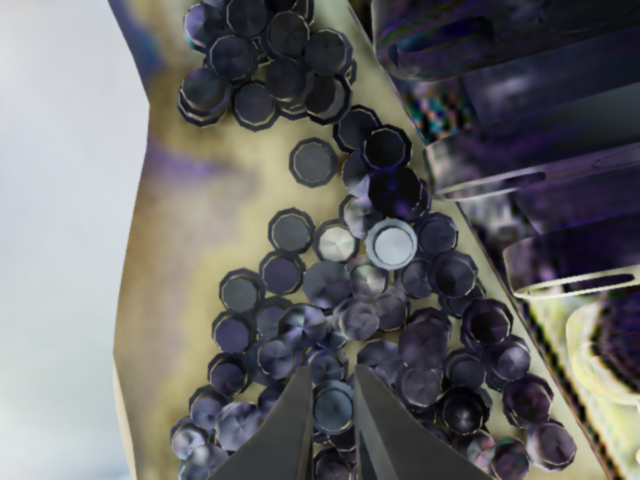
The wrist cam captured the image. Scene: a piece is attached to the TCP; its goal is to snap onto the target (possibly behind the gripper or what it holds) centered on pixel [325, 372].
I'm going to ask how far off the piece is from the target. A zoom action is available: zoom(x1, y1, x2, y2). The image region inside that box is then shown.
zoom(240, 310, 390, 460)
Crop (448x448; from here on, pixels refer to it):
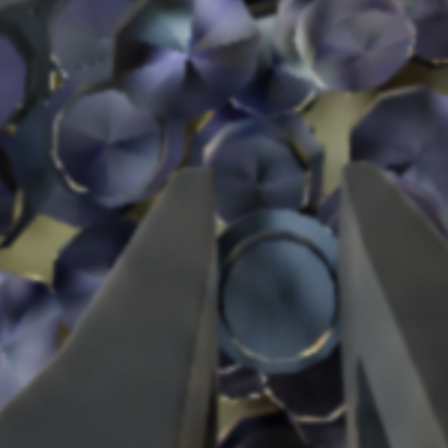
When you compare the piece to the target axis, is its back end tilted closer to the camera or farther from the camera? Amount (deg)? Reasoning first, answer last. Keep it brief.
If it were straight, the piece would be seen about 27° from end-on
It's seen about 10° from end-on
Its back end leans 27 - 10 = 17° closer to the camera, so its leading end points farther from the camera
Answer: Closer, 17 degrees
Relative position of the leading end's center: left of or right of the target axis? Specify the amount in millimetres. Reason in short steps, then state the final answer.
Leading end at (276, 288), target at (255, 185)
Gap along the axis ≈ 7.8 mm
Pushed straight on, it lands at (275, 246)
Its miss has a component of 18.1 px right
Scale that way ≈ 11.16 px/mm
Offset = 18.1 / 11.16 = 1.6 mm
Answer: Right, 1.6 mm
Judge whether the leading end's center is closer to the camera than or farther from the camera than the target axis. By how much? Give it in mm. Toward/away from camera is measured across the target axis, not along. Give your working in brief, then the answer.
Leading end at (276, 288), target at (255, 185)
Gap along the axis ≈ 7.8 mm
Pushed straight on, it lands at (275, 246)
Its miss has a component of 60.6 px farther from the camera
Scale that way ≈ 10.6 px/mm
Offset = 60.6 / 10.6 = 5.7 mm
Answer: Farther, 5.7 mm
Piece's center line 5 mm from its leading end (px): (279, 298)
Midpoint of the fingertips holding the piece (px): (277, 226)
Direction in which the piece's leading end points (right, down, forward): [-0.01, 0.18, 0.98]
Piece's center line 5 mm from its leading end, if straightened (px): (277, 318)
